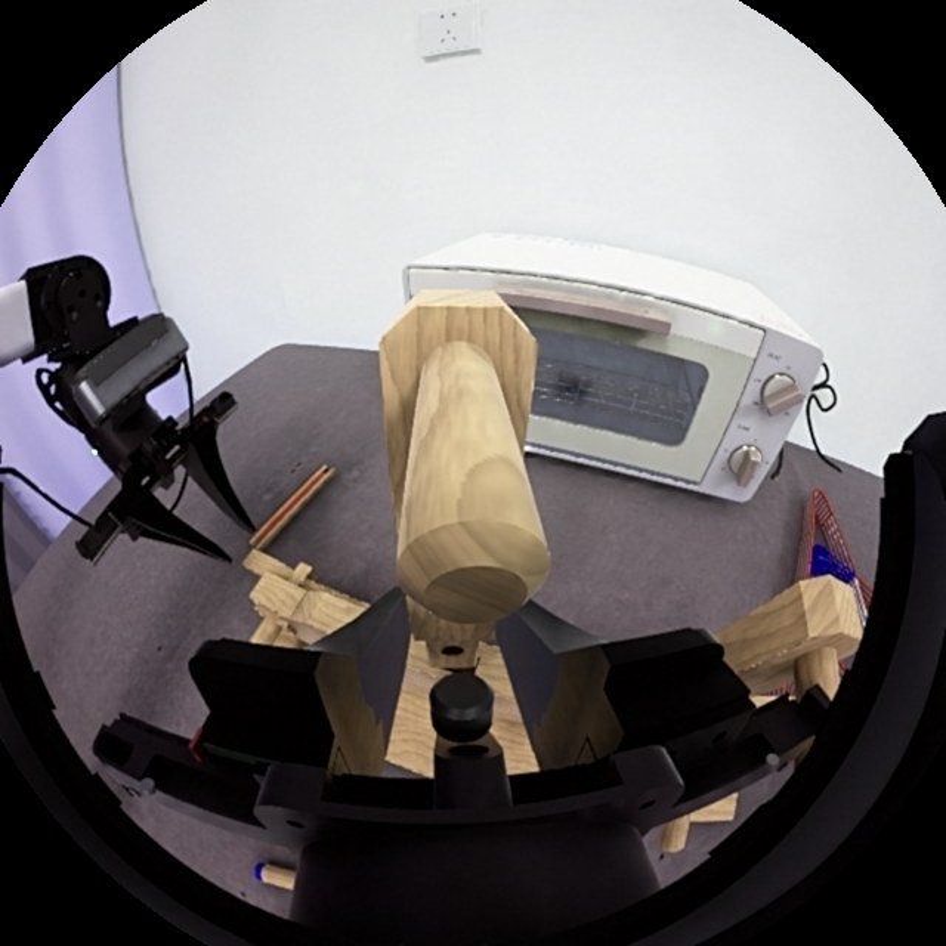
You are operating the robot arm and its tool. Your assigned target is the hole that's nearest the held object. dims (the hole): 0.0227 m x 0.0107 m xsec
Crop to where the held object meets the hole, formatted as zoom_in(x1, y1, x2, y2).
zoom_in(350, 530, 540, 720)
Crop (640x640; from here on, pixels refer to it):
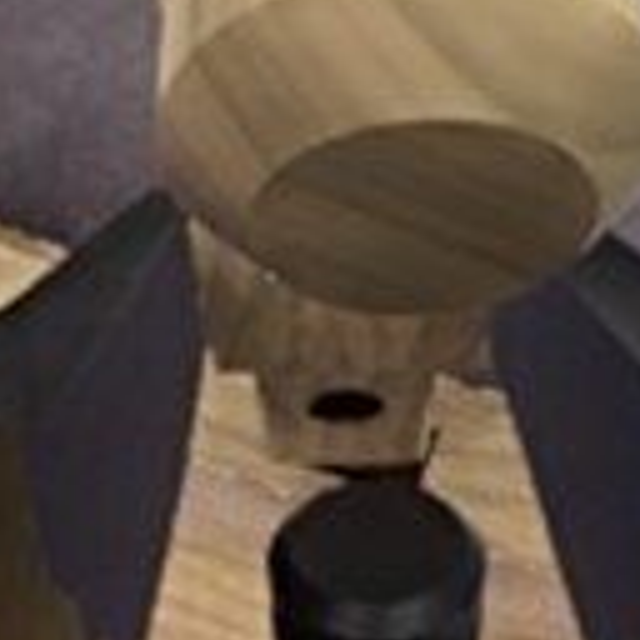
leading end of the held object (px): (344, 434)
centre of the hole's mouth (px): (350, 441)
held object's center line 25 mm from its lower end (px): (344, 351)
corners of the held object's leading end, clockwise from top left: (264, 403), (421, 401), (426, 464), (264, 467)
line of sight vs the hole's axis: 17.4°
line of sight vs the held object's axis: 24.8°
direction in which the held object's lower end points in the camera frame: [-0.05, 0.80, 0.60]
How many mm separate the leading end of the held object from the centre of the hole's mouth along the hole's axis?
Can't tell exactly at this size: about 6 to 27 mm. A closer look would settle it.
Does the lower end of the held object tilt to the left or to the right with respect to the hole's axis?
left
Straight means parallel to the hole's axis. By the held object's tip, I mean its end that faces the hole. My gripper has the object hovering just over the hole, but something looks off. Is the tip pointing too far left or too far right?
Too far left.
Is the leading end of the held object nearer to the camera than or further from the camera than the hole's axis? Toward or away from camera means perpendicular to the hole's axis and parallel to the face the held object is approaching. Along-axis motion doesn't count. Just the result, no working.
nearer
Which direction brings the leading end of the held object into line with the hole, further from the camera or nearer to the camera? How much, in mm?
further, 2.7 mm
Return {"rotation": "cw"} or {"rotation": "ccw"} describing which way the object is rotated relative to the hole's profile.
{"rotation": "ccw"}
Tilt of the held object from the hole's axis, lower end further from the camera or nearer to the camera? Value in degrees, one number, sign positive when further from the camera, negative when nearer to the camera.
-6.6
